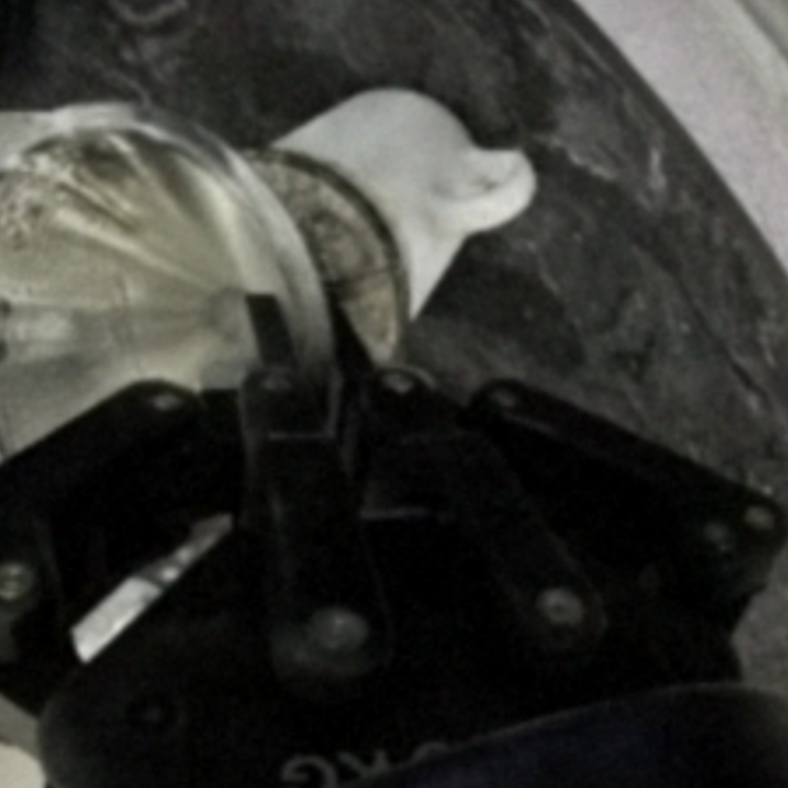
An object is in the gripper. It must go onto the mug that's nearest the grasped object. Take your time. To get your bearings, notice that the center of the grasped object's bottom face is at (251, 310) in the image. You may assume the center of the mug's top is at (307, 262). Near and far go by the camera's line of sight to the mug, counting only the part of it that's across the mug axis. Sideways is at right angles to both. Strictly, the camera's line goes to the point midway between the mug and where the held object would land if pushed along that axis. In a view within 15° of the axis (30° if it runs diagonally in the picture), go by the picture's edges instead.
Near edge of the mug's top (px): (379, 193)
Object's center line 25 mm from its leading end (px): (215, 319)
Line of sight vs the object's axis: 25°
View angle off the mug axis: 40°
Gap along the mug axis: 34.3 mm
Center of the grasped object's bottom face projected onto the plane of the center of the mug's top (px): (303, 260)
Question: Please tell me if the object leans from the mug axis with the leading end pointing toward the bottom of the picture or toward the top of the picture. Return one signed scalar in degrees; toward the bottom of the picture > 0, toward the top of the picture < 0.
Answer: 11
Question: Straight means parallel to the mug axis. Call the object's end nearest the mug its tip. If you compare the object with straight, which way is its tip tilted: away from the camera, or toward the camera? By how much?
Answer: Away from the camera, 24 degrees
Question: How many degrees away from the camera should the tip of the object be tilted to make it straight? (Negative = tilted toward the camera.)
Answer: -24°
